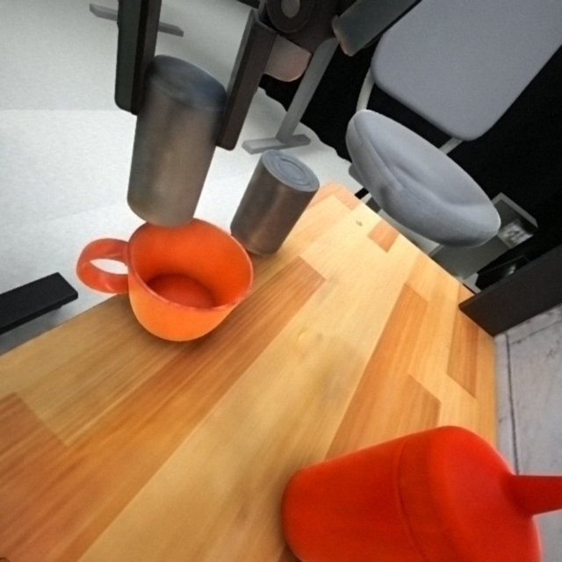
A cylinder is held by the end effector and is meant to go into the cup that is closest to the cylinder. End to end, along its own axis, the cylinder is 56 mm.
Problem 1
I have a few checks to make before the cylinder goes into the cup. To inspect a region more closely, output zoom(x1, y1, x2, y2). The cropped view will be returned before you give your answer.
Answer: zoom(0, 0, 330, 330)
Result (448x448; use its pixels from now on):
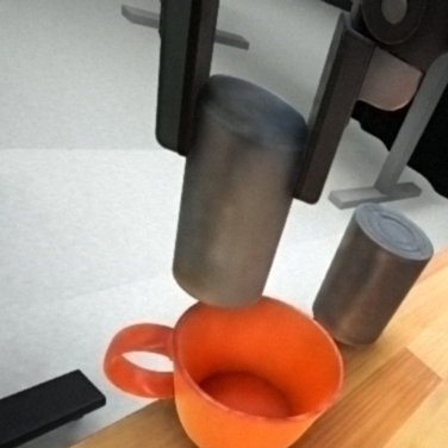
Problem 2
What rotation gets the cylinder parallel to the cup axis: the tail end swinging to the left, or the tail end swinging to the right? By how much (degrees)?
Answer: 0°
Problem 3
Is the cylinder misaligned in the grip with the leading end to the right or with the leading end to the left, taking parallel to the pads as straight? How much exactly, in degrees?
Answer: 1° left
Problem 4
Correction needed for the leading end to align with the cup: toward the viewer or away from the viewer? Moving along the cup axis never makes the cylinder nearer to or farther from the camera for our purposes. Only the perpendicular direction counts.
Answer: Toward
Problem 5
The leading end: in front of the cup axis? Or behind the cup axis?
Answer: Behind
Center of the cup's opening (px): [265, 350]
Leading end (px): [219, 279]
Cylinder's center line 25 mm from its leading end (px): [234, 212]
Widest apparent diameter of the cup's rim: 165 px
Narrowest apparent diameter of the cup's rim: 115 px
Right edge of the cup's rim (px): [339, 372]
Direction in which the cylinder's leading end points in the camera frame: [-0.44, 0.60, 0.67]
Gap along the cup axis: 12 mm
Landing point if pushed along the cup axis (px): [213, 306]
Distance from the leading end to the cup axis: 24 mm
